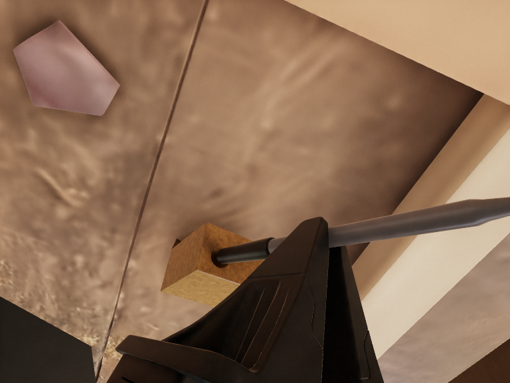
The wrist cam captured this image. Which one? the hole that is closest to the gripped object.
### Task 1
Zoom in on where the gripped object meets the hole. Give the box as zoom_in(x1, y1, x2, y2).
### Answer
zoom_in(180, 190, 280, 290)
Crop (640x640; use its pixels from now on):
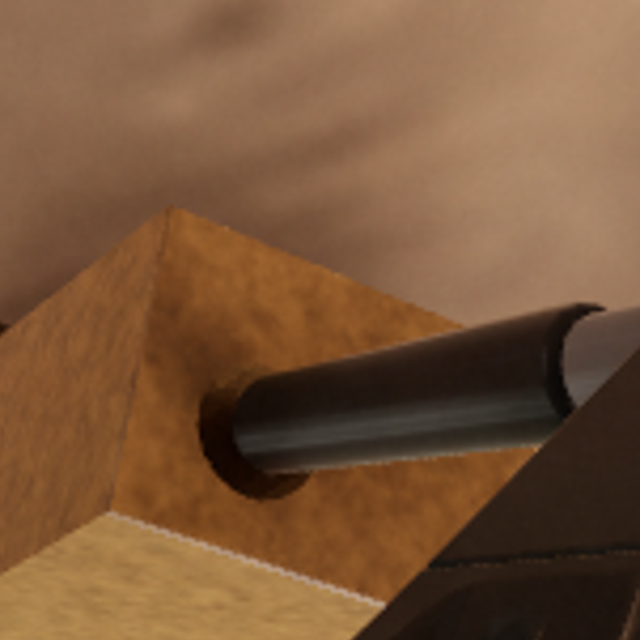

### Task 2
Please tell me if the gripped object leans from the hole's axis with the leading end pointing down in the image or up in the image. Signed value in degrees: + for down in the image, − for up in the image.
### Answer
-11

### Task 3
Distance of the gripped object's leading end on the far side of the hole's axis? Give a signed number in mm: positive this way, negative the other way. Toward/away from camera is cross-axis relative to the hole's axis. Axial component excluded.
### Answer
0

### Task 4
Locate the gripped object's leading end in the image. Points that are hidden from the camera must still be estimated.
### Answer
(264, 426)

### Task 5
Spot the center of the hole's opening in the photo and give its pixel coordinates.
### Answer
(259, 431)

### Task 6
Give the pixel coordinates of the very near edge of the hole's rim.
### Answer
(206, 462)

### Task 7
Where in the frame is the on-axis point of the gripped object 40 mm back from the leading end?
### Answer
(569, 373)

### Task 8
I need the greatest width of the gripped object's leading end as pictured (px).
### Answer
99 px

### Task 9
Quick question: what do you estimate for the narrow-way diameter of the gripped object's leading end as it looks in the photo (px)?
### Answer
80 px

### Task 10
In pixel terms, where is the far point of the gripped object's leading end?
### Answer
(300, 406)

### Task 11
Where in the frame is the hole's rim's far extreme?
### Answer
(309, 402)

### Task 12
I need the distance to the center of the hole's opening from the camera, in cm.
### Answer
18.7 cm

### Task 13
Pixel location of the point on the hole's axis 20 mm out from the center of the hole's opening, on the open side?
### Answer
(382, 359)

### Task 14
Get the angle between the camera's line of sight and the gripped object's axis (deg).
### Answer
34°

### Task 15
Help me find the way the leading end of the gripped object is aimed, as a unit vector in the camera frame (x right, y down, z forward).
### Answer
[-0.63, 0.24, 0.74]

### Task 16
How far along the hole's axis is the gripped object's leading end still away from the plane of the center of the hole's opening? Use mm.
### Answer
2 mm

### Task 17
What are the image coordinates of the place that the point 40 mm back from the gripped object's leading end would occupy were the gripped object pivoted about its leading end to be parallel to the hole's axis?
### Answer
(537, 266)

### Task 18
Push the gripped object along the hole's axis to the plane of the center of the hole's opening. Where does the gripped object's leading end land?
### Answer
(254, 431)
